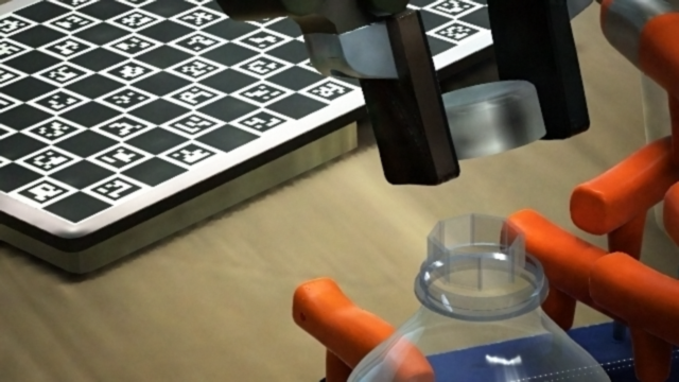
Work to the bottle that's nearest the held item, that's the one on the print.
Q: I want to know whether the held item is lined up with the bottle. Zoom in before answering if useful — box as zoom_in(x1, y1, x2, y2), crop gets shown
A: zoom_in(320, 40, 600, 320)
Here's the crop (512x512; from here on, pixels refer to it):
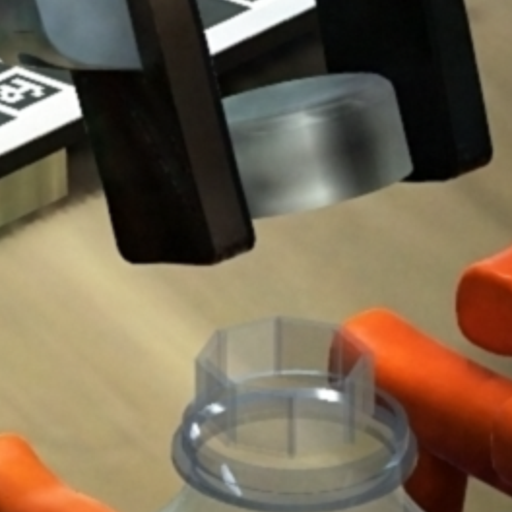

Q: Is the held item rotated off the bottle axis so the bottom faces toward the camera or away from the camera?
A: Toward

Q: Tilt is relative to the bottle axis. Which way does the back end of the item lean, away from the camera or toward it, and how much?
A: Away from the camera, 15 degrees.

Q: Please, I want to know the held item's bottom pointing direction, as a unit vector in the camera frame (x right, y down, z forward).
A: [0.22, 0.96, 0.17]

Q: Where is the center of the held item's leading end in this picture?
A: (304, 190)

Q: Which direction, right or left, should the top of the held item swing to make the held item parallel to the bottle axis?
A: Right

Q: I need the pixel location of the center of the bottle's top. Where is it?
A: (285, 356)

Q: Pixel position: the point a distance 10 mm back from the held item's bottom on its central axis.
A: (286, 109)

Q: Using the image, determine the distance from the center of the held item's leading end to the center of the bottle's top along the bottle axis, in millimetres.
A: 22.9

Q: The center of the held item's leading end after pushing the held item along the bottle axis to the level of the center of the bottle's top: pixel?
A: (303, 362)

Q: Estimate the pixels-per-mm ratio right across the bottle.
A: 8.3

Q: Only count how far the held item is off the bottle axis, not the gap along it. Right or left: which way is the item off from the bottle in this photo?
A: It's off to the right.
